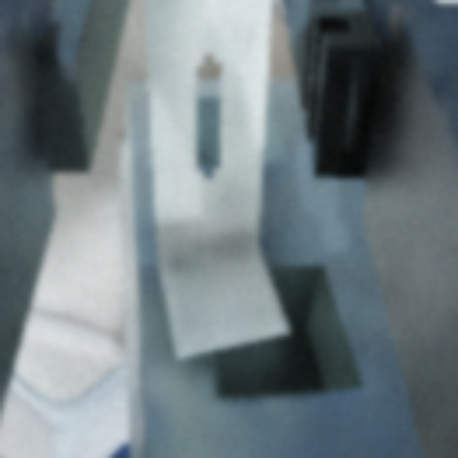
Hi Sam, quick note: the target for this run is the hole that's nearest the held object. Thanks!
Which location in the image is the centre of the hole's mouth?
[274, 325]

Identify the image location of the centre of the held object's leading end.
[220, 297]

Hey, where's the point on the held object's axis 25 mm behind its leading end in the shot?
[222, 192]

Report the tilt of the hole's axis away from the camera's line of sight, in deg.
36

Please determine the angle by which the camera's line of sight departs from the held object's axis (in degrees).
36

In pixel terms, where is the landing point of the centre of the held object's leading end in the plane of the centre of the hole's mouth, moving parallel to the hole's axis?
[218, 307]

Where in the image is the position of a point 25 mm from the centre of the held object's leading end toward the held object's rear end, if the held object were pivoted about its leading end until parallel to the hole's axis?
[236, 193]

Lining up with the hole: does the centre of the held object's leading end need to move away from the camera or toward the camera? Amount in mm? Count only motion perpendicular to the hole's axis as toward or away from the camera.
0.6 mm toward

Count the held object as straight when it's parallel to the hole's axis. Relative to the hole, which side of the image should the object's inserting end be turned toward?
Left

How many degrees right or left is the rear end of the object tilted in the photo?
5° left.

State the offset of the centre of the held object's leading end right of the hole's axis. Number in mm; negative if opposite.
-10.0

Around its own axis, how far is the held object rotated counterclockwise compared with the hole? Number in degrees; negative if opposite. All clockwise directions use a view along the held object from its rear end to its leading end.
6
